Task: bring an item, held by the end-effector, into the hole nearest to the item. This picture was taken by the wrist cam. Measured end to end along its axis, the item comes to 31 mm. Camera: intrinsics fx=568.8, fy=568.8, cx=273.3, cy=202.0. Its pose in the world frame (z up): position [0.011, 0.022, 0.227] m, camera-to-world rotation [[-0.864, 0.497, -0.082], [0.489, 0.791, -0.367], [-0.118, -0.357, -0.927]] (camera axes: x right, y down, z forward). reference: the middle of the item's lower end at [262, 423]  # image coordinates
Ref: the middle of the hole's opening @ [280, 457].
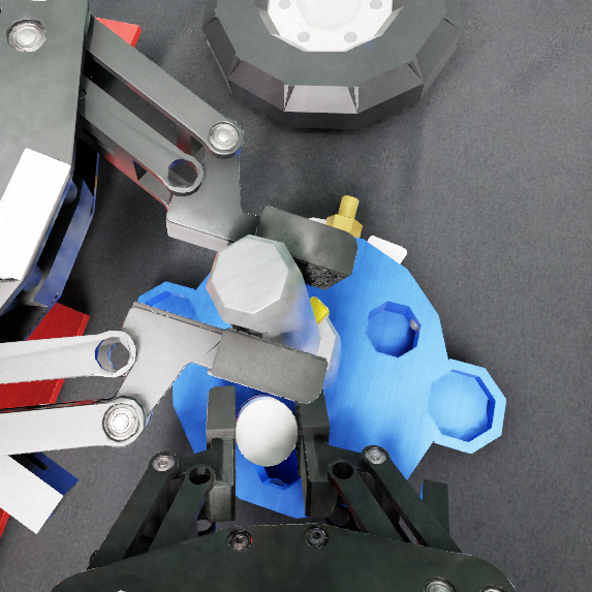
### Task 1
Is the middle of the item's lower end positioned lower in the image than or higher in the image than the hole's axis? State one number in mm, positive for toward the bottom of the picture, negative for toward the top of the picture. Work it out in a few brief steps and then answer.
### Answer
Leading end at [262, 423], hole at [280, 457]
Gap along the axis ≈ 5.8 mm
Pushed straight in, it lands at [264, 423]
Its miss has a component of 34.1 px toward the top of the picture
Scale that way ≈ 3.16 px/mm
Offset = 34.1 / 3.16 = 10.8 mm
So: -10.8
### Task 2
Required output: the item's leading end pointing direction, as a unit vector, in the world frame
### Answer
[0.12, -0.15, -0.98]
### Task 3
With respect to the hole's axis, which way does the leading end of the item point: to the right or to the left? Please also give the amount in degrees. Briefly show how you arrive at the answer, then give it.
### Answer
Leading end at [262, 423]
30 mm back along its center line: [266, 431]
If it were straight, that would be at [248, 423]
The difference has a component of 18.4 px to the right
At about 3.44 px/mm, that's 18.4 / 3.44 = 5.3 mm
Its tail end leans asin(5.3 / 30) = 10° that way, so its leading end points to the left
So: 10° left
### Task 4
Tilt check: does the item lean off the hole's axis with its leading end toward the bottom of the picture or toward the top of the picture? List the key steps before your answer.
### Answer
Leading end at [262, 423]
30 mm back along its center line: [266, 431]
If it were straight, that would be at [248, 423]
The difference has a component of 8.2 px toward the bottom of the picture
At about 3.74 px/mm, that's 8.2 / 3.74 = 2.2 mm
Its tail end leans asin(2.2 / 30) = 4° that way, so its leading end points toward the top of the picture
So: up
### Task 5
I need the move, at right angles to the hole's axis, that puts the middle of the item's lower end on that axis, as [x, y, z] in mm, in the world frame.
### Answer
[0.4, 12.2, 0.0]
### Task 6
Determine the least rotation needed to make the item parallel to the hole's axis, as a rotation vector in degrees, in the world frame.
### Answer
[9, 7, 0]
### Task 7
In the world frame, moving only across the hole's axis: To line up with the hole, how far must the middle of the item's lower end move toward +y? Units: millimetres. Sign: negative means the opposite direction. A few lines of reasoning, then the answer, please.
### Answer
Move to the right ≈ 5.6 mm, along [-0.87, 0.49, 0.00]
Move toward the bottom of the picture ≈ 10.8 mm, along [0.49, 0.87, 0.00]
y: 5.6 × 0.49 + 10.8 × 0.87 = 12.1 mm
So: +12.1
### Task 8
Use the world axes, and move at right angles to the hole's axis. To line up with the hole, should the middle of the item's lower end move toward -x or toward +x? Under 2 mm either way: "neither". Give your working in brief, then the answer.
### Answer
Move to the right ≈ 5.6 mm, along [-0.87, 0.49, 0.00]
Move toward the bottom of the picture ≈ 10.8 mm, along [0.49, 0.87, 0.00]
x: 5.6 × -0.87 + 10.8 × 0.49 = 0.4 mm
So: neither
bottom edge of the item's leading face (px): [261, 452]
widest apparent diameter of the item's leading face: 57 px
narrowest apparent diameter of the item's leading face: 53 px
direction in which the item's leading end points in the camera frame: [-0.06, 0.29, 0.96]
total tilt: 11°
